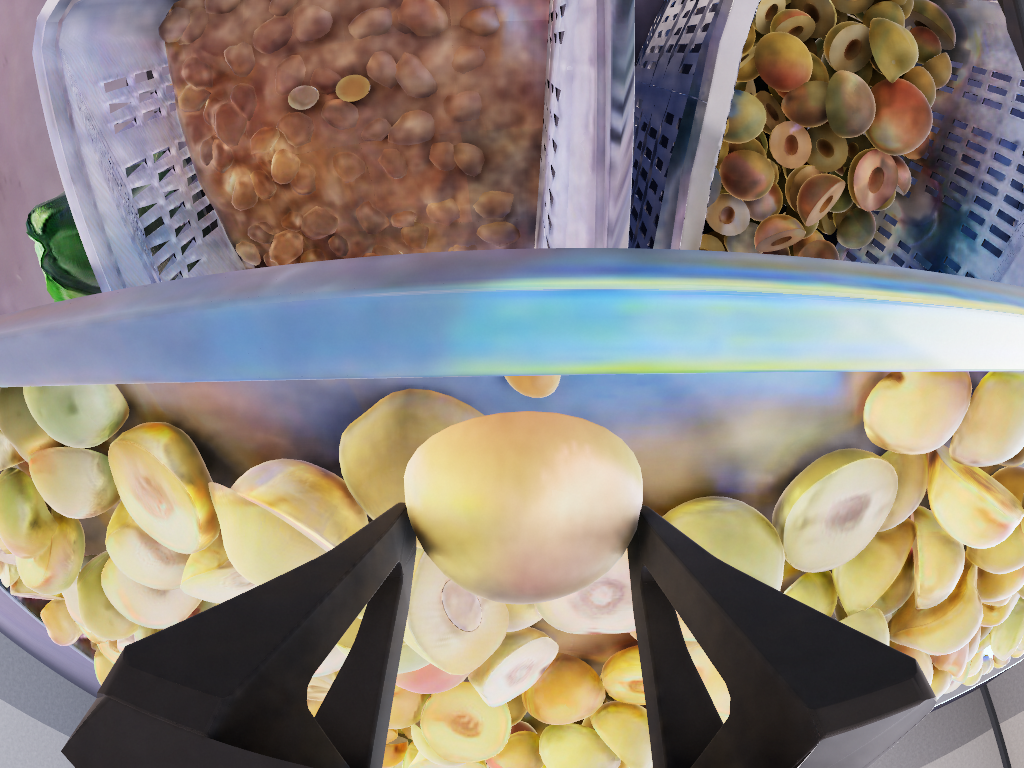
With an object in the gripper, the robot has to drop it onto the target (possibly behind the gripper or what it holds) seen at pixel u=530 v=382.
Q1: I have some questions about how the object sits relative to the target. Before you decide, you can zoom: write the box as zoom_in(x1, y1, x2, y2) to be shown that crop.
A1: zoom_in(360, 290, 710, 640)
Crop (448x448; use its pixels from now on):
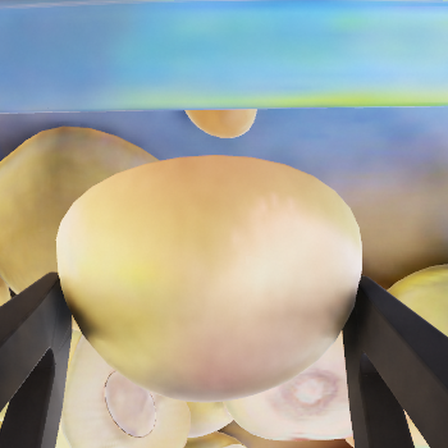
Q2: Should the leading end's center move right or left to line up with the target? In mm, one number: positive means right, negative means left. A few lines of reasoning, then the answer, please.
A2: Leading end at (210, 258), target at (218, 118)
Gap along the axis ≈ 46.4 mm
Pushed straight on, it lands at (210, 105)
Its miss has a component of 7.9 px left
Scale that way ≈ 4.17 px/mm
Offset = 7.9 / 4.17 = 1.9 mm
Answer: 1.9
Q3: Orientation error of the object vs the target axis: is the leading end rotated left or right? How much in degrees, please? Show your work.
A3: Leading end at (210, 258)
20 mm back along its center line: (210, 357)
If it were straight, that would be at (210, 352)
The difference has a component of 0.0 px left
At about 6.13 px/mm, that's 0.0 / 6.13 = 0.0 mm
Its tail end leans asin(0.0 / 20) = 0° that way
Answer: 0°
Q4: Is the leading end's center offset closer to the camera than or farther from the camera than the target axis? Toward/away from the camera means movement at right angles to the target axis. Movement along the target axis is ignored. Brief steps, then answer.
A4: Leading end at (210, 258), target at (218, 118)
Gap along the axis ≈ 46.4 mm
Pushed straight on, it lands at (210, 105)
Its miss has a component of 12.9 px closer to the camera
Scale that way ≈ 3.31 px/mm
Offset = 12.9 / 3.31 = 3.9 mm
Answer: closer
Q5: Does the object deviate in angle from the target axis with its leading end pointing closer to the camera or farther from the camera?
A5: closer
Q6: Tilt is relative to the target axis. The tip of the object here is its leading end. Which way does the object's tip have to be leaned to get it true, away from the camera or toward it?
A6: Away
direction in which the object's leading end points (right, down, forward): [0.02, -0.68, 0.73]
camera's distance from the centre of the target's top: 15.2 cm
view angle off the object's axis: 56°
